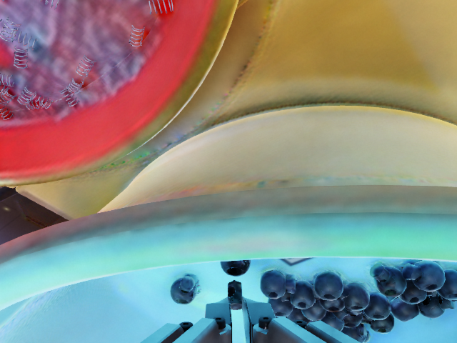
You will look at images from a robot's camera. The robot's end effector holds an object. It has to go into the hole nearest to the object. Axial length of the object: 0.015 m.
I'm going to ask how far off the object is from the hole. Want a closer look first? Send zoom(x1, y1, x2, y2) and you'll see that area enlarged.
zoom(190, 230, 290, 330)
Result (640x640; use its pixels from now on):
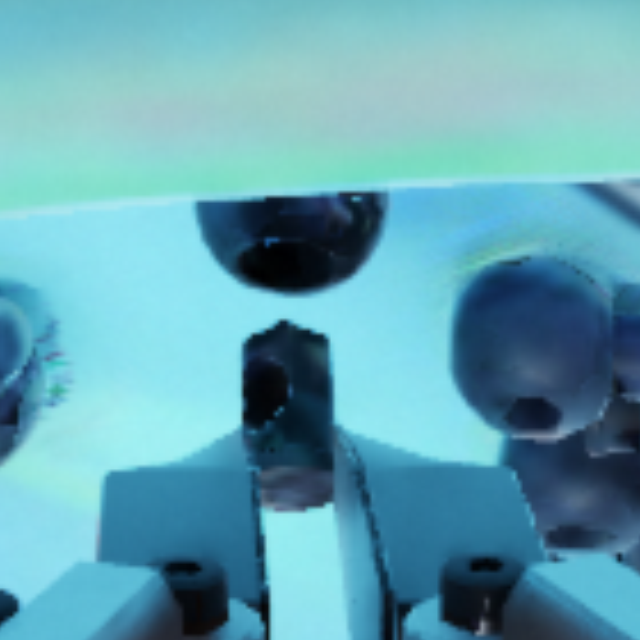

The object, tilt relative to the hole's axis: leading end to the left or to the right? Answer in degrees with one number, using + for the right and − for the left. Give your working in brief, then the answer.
Leading end at (285, 326)
10 mm back along its center line: (289, 430)
If it were straight, that would be at (278, 430)
The difference has a component of 10.7 px to the right
At about 11.36 px/mm, that's 10.7 / 11.36 = 0.9 mm
Its tail end leans asin(0.9 / 10) = 5° that way, so its leading end points to the left
Answer: -5

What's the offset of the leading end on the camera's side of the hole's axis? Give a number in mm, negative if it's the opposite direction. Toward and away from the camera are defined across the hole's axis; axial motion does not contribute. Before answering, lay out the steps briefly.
Leading end at (285, 326), hole at (287, 265)
Gap along the axis ≈ 3.2 mm
Pushed straight in, it lands at (287, 293)
Its miss has a component of 28.1 px further from the camera
Scale that way ≈ 5.35 px/mm
Offset = 28.1 / 5.35 = 5.3 mm
Answer: -5.3

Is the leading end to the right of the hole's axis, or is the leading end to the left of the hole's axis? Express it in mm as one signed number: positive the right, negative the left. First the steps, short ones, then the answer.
Leading end at (285, 326), hole at (287, 265)
Gap along the axis ≈ 3.2 mm
Pushed straight in, it lands at (287, 293)
Its miss has a component of 1.9 px to the right
Scale that way ≈ 11.0 px/mm
Offset = 1.9 / 11.0 = 0.2 mm
Answer: 0.2
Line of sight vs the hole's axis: 62°
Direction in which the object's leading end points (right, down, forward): [-0.02, -0.73, 0.68]
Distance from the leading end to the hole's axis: 5.3 mm
